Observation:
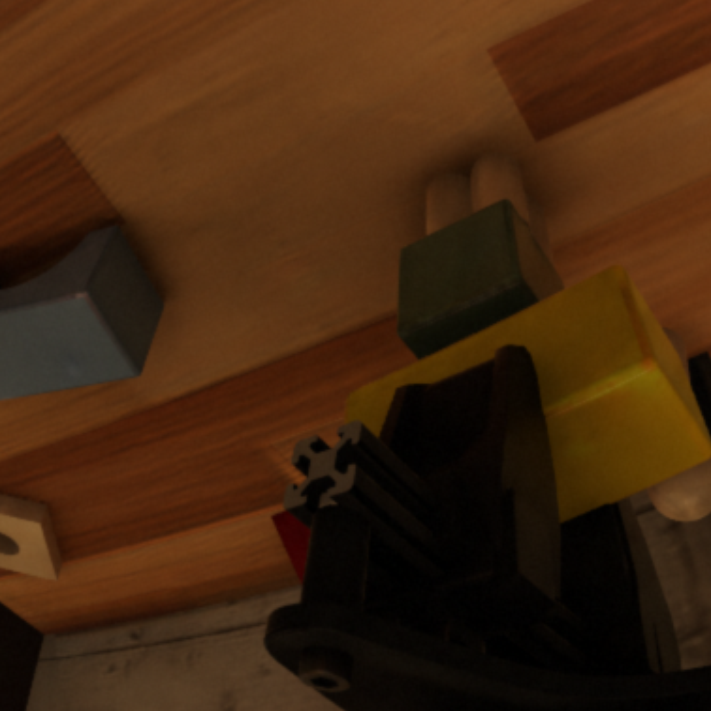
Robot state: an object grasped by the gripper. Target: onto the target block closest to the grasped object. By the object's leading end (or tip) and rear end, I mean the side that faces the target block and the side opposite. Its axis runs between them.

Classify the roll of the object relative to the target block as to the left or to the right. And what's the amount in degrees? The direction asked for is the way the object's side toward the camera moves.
2 deg left
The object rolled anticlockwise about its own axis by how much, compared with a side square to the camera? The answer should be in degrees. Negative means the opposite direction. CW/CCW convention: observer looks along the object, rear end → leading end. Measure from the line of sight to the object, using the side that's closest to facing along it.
23
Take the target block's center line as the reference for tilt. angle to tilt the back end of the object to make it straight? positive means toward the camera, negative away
-3°
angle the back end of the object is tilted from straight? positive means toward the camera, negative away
+3°
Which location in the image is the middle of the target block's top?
(491, 352)
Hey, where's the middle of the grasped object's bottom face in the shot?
(512, 376)
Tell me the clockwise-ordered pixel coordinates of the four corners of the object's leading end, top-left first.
(343, 391), (619, 257), (679, 354), (422, 472)
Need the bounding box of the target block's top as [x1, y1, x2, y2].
[392, 276, 585, 418]
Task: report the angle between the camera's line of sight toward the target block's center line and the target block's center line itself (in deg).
44
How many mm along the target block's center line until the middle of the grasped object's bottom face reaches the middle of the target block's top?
8 mm
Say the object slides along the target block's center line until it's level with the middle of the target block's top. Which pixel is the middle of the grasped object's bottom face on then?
(509, 350)
